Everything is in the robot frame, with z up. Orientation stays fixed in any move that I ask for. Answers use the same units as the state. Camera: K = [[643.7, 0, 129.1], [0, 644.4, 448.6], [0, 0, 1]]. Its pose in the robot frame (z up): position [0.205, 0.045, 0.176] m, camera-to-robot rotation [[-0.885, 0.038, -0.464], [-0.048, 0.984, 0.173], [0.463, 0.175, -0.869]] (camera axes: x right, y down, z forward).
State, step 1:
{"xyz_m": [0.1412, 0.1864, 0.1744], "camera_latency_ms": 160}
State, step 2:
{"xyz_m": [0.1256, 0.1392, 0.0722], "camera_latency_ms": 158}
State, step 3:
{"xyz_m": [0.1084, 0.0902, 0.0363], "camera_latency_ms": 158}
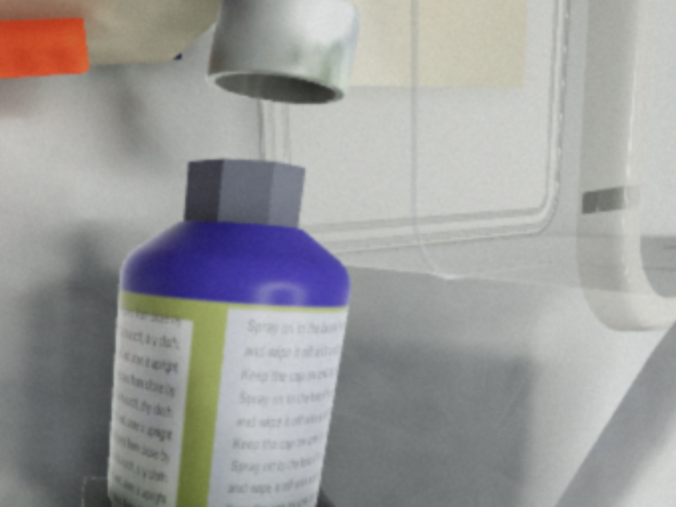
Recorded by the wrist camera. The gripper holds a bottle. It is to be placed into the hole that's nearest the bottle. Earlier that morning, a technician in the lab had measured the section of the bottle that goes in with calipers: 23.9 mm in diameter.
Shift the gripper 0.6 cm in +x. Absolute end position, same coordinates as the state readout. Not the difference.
[0.1144, 0.0902, 0.0363]
